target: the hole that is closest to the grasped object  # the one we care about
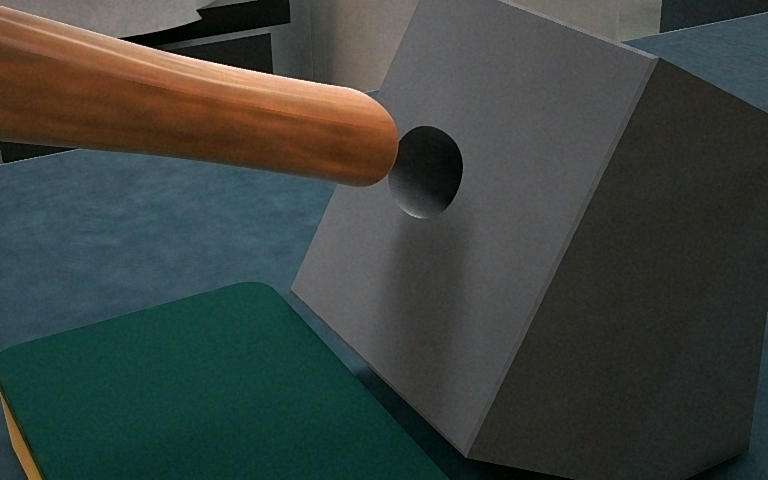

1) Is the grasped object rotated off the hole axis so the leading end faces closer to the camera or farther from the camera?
Farther
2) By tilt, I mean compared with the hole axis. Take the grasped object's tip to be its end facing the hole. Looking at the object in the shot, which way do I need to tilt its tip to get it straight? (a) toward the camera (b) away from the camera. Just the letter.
a
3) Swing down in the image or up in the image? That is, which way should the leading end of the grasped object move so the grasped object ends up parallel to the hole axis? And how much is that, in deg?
Down, 7.3°
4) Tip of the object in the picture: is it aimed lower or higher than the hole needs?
higher
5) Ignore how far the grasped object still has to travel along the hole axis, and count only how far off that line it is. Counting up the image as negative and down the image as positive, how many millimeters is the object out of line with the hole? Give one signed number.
-1.7 mm
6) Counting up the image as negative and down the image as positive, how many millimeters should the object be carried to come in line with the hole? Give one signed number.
+1.7 mm
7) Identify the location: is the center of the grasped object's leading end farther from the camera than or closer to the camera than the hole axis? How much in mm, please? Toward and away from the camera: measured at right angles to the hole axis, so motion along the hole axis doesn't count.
Closer, 6.7 mm
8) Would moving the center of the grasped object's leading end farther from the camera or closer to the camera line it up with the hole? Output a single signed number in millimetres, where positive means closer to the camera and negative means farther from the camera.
-6.7
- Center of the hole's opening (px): (423, 171)
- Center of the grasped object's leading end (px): (355, 137)
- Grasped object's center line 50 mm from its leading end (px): (179, 107)
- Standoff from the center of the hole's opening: 25.7 mm
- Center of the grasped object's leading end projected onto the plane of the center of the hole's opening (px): (442, 170)
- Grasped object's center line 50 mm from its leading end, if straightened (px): (154, 62)
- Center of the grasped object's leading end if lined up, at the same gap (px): (337, 139)
